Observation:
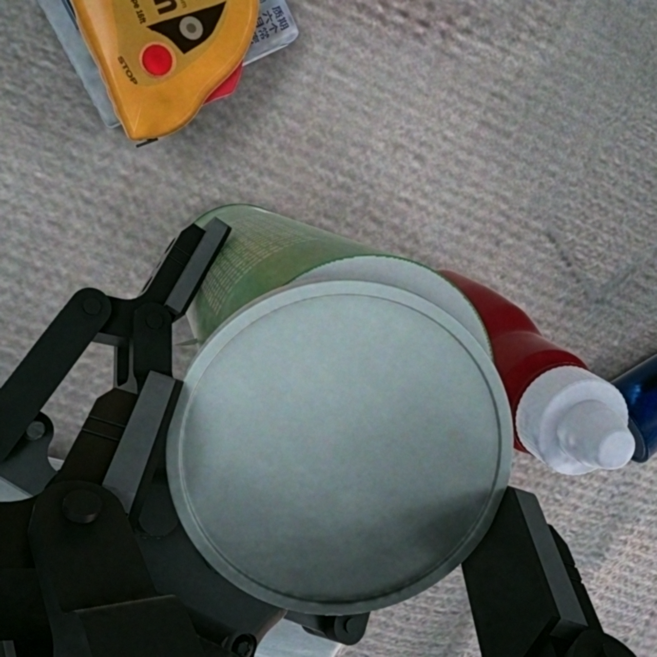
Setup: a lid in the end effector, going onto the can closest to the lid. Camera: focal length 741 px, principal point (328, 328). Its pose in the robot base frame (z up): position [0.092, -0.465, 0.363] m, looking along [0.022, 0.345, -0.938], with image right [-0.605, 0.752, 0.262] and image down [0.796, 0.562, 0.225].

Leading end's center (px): (339, 441)
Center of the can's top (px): (365, 395)
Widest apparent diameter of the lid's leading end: 333 px
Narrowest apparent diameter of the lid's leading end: 316 px
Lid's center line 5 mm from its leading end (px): (341, 449)
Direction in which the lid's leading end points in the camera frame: [-0.10, -0.17, 0.98]
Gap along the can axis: 17.2 mm
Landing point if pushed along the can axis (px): (318, 414)
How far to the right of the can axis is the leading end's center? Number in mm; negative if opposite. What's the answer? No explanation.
-11.3
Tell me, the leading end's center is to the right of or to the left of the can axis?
Left
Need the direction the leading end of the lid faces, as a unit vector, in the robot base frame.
[-0.05, 0.17, -0.98]
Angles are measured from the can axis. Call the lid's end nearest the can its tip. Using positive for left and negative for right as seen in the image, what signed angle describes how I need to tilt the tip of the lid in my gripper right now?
10°
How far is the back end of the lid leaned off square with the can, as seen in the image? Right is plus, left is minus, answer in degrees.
-10°
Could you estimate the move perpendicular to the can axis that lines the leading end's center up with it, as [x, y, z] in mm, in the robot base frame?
[-9.8, 6.7, 0.0]
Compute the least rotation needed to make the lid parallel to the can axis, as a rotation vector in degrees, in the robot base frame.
[-10, -3, 0]
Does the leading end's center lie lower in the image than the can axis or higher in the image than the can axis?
Lower
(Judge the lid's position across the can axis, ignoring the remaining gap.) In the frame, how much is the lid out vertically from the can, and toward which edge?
3.4 mm, toward the bottom edge
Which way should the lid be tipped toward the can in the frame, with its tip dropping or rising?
rising
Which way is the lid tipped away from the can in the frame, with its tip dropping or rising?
dropping
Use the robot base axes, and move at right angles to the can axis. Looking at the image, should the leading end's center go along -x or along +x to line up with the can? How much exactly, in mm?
9.8 mm -x
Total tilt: 10°
